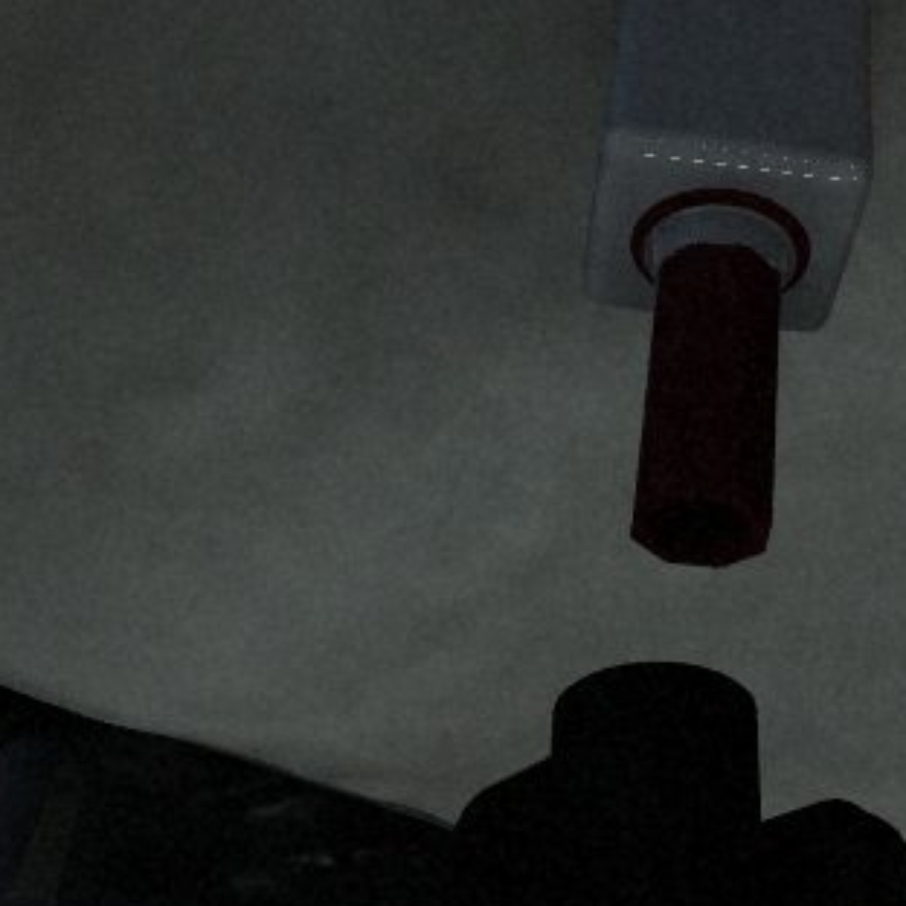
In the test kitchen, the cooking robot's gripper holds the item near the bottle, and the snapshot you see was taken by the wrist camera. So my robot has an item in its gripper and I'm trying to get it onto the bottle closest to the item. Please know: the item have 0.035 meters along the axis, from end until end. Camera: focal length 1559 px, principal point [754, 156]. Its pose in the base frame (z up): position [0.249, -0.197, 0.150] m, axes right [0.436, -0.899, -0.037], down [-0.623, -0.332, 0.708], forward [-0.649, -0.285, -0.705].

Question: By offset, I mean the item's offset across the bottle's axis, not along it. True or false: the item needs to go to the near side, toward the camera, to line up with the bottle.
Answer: True
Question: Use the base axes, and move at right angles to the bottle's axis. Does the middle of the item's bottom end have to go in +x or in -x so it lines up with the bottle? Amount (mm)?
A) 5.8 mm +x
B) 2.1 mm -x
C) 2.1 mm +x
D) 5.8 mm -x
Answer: A
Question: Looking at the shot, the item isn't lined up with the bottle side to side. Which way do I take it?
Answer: Right
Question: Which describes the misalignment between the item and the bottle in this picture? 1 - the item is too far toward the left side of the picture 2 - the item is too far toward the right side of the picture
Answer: 1
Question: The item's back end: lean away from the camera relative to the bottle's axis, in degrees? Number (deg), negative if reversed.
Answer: -2
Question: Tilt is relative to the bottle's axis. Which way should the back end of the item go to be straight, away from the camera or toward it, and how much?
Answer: Away from the camera, 2 degrees.
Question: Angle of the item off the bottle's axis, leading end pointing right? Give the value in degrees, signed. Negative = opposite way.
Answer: -4
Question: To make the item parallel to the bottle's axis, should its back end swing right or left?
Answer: Left
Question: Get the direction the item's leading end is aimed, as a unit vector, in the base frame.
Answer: [-0.06, 0.05, -1.00]
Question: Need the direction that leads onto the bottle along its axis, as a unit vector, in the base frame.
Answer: [0.00, 0.00, -1.00]
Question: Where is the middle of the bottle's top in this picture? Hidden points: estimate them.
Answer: [701, 530]
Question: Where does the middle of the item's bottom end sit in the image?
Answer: [655, 711]
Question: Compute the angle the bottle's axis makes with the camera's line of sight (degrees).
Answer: 59
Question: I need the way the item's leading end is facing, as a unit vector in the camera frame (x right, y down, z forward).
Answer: [-0.04, -0.69, 0.73]
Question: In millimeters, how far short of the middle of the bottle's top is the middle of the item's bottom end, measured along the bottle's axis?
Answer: 14.1 mm
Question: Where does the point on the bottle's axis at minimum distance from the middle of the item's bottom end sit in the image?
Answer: [690, 684]
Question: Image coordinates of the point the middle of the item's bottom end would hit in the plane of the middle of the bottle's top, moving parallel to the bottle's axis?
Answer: [668, 559]
